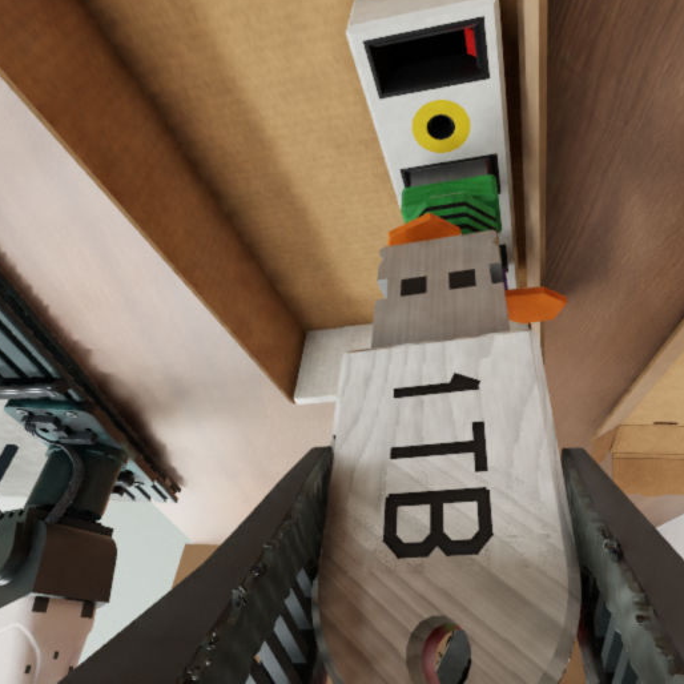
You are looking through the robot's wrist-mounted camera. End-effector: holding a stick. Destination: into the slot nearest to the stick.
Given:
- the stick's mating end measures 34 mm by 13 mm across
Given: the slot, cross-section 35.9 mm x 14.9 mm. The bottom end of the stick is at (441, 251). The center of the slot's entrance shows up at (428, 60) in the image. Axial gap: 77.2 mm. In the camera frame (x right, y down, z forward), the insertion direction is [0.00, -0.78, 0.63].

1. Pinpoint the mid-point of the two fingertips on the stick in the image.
(446, 468)
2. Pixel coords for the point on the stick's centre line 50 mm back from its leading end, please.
(444, 404)
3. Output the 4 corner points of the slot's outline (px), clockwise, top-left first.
(369, 45), (478, 23), (484, 74), (382, 93)
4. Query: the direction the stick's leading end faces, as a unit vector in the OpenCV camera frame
[0.00, -0.77, 0.63]
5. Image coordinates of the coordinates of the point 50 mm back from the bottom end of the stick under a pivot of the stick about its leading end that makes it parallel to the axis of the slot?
(444, 405)
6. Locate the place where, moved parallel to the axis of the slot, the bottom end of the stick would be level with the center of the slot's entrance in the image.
(438, 112)
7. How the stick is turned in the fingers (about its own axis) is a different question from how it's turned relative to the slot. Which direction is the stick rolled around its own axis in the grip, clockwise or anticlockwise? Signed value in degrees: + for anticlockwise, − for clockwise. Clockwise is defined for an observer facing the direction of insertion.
7
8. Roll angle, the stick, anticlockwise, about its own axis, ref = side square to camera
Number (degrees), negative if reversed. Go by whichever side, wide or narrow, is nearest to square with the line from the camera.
10
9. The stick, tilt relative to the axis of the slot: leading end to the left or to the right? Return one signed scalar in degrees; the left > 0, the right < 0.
0
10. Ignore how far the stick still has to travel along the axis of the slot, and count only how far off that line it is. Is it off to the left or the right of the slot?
right
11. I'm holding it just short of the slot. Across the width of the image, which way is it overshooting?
To the right.
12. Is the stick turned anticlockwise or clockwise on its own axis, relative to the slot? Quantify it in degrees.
anticlockwise, 1 degree
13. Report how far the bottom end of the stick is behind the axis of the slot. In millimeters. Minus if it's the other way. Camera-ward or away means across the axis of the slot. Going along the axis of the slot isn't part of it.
20.5
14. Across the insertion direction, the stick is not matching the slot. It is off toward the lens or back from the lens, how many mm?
Back from the lens, 20.5 mm.
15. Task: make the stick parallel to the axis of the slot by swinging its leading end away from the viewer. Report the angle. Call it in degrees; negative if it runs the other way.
-1
